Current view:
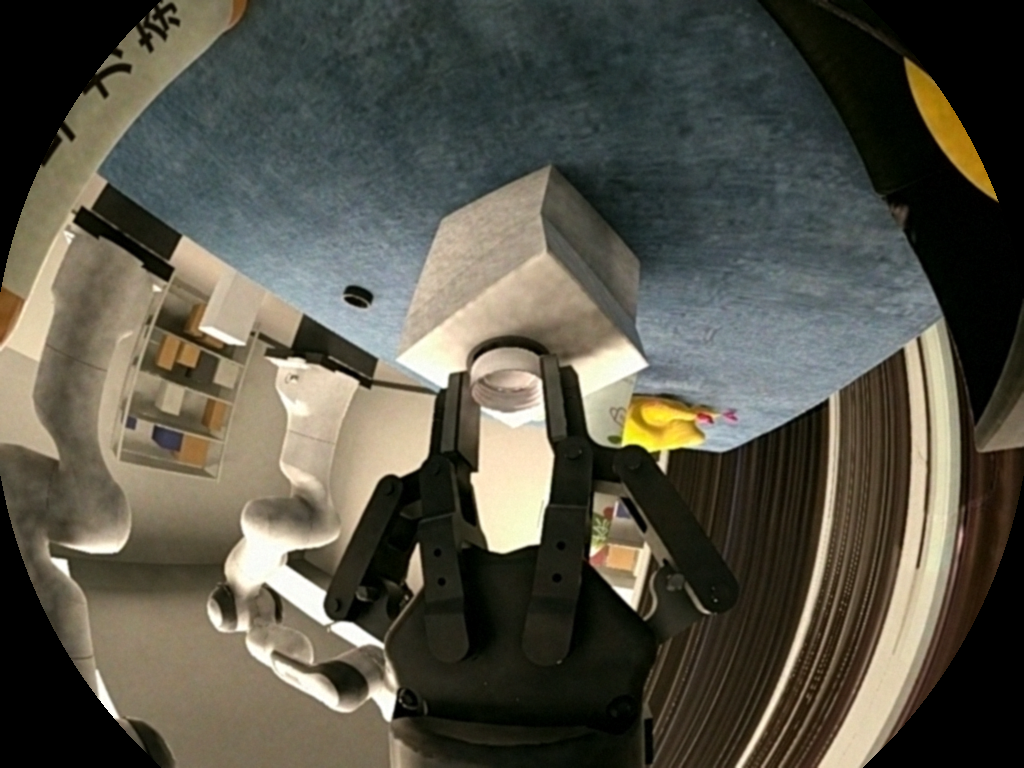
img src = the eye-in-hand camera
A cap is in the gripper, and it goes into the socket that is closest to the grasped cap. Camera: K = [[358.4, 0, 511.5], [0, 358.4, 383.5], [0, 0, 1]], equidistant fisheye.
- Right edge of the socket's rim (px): x=546, y=365
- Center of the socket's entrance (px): x=509, y=365

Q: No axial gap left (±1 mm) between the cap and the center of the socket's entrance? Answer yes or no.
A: No
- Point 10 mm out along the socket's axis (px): x=509, y=384
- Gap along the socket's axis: 4 mm

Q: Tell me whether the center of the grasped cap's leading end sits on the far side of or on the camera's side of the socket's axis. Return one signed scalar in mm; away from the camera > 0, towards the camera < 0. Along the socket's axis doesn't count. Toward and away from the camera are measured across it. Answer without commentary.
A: -2

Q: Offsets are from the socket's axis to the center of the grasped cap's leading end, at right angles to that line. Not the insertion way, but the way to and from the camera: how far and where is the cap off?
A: 2 mm too close to the camera
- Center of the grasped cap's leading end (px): x=508, y=370
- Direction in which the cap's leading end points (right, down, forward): [-0.02, -0.82, 0.58]
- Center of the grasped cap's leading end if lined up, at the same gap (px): x=509, y=373

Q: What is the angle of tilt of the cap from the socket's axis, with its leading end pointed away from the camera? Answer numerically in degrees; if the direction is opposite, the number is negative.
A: -1
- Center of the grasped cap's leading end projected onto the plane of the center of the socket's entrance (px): x=508, y=363
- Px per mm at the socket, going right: 2.3
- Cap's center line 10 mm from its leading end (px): x=509, y=390
